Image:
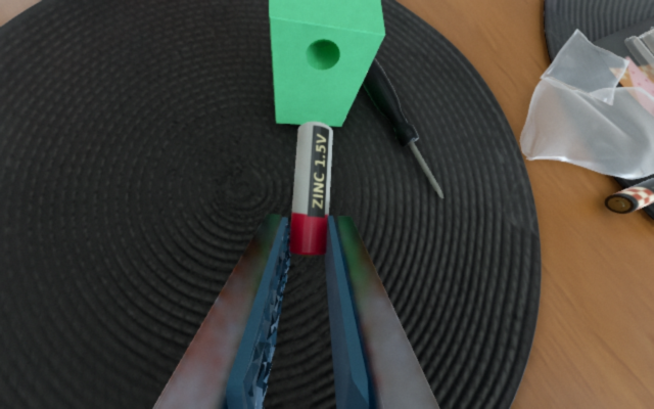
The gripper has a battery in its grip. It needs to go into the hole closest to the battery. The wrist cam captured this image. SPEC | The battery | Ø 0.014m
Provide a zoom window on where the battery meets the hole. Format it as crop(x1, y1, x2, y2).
crop(180, 0, 500, 320)
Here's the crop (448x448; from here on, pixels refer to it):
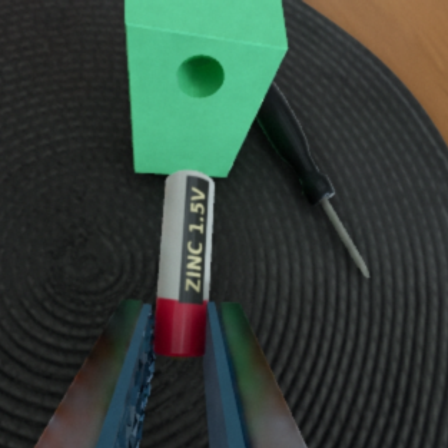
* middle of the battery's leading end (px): (190, 180)
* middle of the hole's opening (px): (200, 78)
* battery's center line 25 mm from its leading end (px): (185, 264)
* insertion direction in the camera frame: [-0.06, -0.98, 0.19]
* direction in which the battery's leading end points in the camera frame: [0.05, -0.99, 0.16]
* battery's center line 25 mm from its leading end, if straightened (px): (195, 263)
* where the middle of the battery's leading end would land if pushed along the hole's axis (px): (184, 84)

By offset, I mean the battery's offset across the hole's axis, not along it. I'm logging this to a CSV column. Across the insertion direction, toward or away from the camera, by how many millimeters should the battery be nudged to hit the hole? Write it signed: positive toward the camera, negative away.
1.7

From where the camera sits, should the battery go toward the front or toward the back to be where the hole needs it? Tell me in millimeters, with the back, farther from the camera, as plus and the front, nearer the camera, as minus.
-1.7 mm

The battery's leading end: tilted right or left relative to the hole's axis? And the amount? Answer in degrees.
7° right

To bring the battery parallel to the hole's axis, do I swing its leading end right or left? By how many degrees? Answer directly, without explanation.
7° left

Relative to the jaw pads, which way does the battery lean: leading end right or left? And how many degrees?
2° right

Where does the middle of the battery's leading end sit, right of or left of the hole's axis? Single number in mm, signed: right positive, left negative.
-5.0

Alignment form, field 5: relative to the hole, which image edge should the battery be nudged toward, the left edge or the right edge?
Right edge

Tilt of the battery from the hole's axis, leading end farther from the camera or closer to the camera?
closer

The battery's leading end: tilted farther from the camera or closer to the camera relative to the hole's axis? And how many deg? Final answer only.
2° closer
